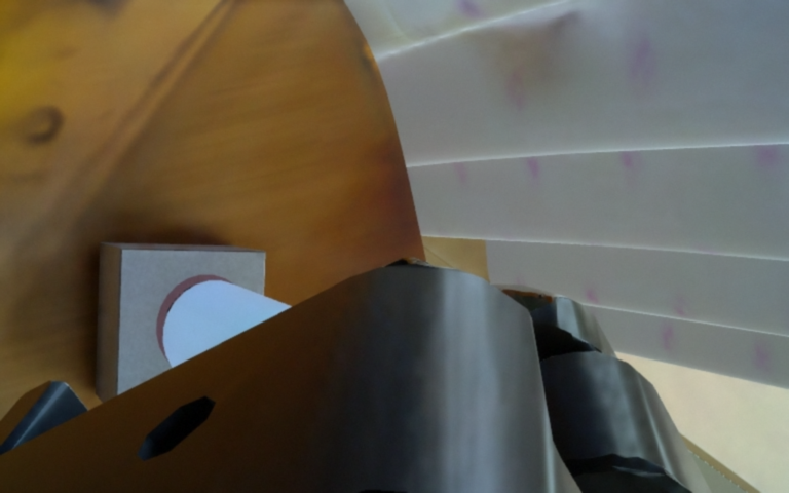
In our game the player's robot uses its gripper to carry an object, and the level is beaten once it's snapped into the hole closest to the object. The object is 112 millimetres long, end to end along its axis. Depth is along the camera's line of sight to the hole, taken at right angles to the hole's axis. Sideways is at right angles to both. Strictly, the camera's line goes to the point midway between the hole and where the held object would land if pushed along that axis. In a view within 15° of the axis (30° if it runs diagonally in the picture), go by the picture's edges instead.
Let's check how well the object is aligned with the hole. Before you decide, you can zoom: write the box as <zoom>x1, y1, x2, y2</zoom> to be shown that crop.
<zoom>0, 150, 300, 450</zoom>
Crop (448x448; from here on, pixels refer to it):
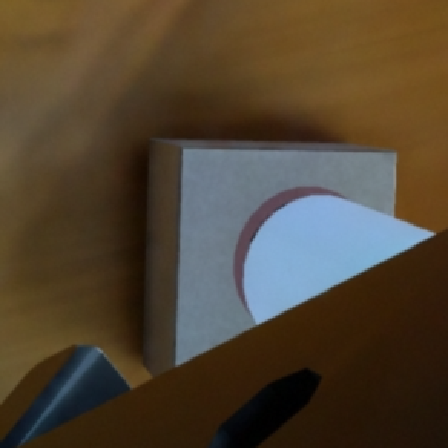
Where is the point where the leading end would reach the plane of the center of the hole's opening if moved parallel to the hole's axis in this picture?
(227, 230)
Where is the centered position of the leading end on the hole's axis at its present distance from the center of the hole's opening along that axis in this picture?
(412, 311)
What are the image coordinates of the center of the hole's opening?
(306, 262)
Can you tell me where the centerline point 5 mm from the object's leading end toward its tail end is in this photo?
(325, 278)
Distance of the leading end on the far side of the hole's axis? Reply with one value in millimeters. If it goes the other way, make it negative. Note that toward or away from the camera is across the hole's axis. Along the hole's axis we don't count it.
-17.5
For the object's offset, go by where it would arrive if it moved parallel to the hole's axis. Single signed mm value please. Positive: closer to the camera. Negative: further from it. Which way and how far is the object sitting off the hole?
17.5
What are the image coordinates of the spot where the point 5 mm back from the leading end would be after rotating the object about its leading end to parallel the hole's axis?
(325, 277)
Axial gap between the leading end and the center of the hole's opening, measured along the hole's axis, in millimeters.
62.8 mm
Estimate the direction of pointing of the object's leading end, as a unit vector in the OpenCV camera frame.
[-0.47, -0.08, 0.88]
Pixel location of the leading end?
(316, 272)
